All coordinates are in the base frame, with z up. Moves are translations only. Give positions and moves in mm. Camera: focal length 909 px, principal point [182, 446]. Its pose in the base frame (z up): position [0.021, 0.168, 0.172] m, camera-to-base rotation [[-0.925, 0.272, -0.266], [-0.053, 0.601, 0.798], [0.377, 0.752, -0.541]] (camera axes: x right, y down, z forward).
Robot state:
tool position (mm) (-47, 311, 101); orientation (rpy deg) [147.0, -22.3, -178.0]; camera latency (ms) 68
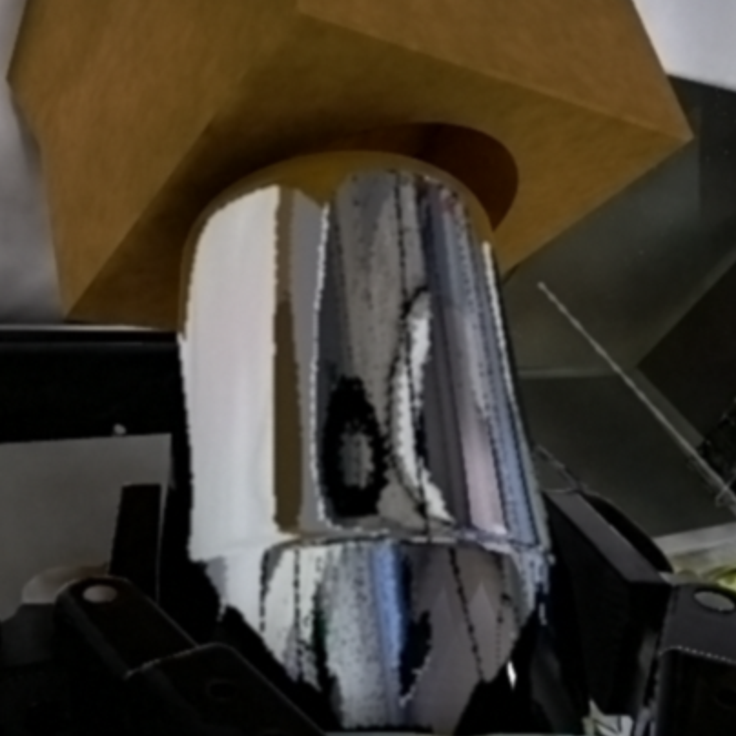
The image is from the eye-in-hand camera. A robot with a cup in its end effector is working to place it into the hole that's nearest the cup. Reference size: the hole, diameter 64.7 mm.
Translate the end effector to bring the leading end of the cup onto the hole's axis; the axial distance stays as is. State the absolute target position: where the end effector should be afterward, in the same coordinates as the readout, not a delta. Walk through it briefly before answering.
Now at (-47, 311, 101)
Move by (-9, 8, 0)
x: -47 - 9 = -56
y: 311 + 8 = 319
z: 101 + 0 = 101
Answer: (-56, 319, 101)
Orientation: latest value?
[147.0, -22.3, -178.0]
